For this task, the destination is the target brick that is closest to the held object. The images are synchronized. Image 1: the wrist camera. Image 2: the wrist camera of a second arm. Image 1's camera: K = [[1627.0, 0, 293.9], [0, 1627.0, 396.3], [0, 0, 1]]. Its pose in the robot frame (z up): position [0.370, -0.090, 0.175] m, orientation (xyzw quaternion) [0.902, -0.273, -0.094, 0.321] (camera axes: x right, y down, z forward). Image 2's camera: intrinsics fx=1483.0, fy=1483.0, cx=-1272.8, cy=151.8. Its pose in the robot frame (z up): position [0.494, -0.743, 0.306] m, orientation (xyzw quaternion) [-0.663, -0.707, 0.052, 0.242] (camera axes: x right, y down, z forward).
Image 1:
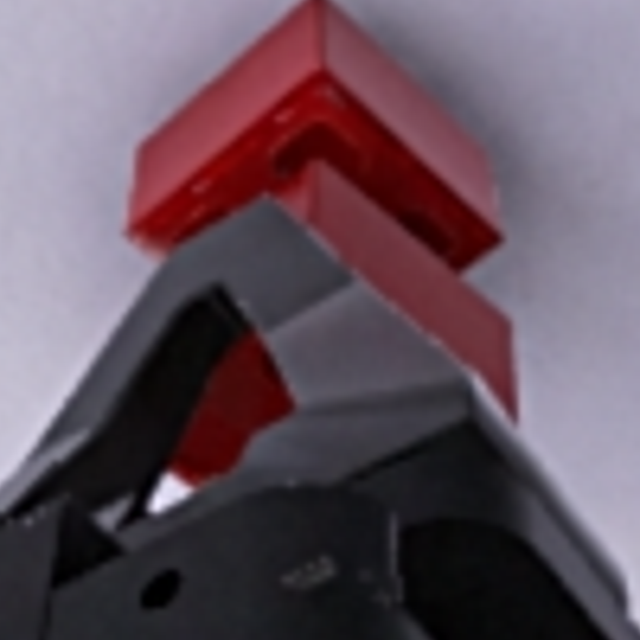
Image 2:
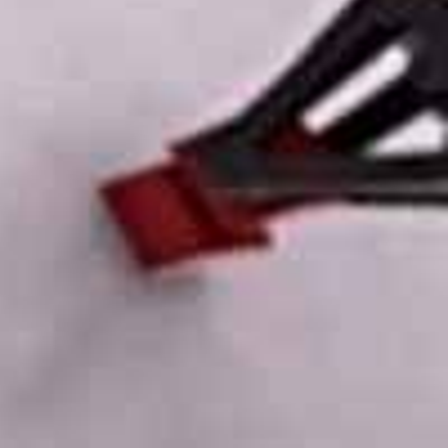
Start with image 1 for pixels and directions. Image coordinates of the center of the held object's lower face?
[321, 319]
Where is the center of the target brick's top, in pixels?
[315, 247]
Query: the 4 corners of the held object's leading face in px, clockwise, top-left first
[128, 316], [317, 155], [516, 322], [324, 459]
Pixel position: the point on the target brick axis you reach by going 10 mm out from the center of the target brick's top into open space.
[316, 299]
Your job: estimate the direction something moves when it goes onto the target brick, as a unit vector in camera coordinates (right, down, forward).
[0.00, -0.63, 0.78]
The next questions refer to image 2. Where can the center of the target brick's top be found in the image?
[225, 202]
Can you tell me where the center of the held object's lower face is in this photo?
[224, 185]
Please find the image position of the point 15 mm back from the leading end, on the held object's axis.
[280, 163]
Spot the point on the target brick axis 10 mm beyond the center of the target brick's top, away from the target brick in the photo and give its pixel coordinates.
[263, 190]
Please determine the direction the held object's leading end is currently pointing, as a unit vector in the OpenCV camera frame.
[-0.27, 0.47, 0.84]
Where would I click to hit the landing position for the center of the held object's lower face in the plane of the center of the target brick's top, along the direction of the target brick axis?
[207, 191]
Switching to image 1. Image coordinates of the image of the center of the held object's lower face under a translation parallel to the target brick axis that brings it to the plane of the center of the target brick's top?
[320, 295]
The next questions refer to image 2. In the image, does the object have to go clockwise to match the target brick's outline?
Yes.
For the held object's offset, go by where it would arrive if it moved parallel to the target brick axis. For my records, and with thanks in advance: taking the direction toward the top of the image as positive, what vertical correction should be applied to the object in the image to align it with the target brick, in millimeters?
-4.8 mm
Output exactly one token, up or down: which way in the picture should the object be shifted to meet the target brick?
down
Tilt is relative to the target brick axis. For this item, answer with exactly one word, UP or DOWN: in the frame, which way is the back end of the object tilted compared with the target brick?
UP
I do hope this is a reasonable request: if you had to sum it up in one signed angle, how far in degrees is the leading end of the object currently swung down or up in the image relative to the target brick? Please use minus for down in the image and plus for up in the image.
-4°
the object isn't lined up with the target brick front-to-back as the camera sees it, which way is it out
forward, toward the camera
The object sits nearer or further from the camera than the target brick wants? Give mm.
Nearer, 4.7 mm.
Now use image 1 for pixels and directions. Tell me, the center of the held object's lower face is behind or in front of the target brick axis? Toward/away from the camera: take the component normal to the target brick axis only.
behind
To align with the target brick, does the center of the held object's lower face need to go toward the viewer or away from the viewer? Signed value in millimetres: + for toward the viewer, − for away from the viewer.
6.7
